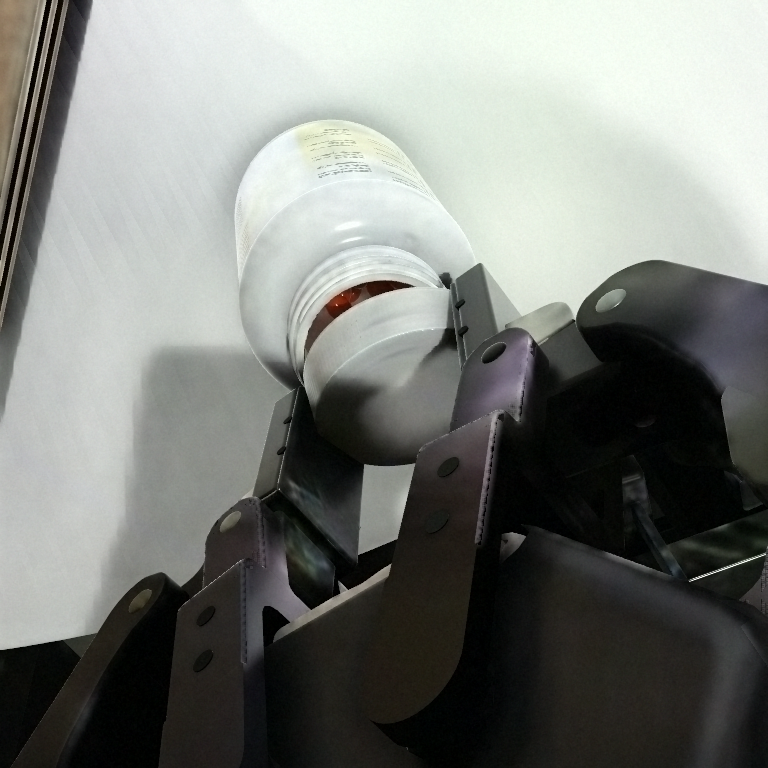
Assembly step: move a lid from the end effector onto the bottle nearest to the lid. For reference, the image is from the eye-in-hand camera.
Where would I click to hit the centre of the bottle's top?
[379, 351]
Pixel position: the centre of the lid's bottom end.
[401, 362]
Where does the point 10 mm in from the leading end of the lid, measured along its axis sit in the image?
[414, 398]
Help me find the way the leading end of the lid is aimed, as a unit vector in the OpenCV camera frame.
[-0.23, -0.72, 0.65]
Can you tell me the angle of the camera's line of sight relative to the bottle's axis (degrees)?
28
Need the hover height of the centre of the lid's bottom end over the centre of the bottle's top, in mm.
7
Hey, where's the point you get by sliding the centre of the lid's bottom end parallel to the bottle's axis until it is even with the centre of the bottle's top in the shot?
[395, 346]
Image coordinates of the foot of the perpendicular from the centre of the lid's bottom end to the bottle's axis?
[385, 366]
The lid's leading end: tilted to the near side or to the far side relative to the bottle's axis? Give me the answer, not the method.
Near side
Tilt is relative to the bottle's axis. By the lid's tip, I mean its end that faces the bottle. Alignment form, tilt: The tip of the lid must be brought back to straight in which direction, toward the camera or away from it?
The tip must be brought back 20° away from the camera.
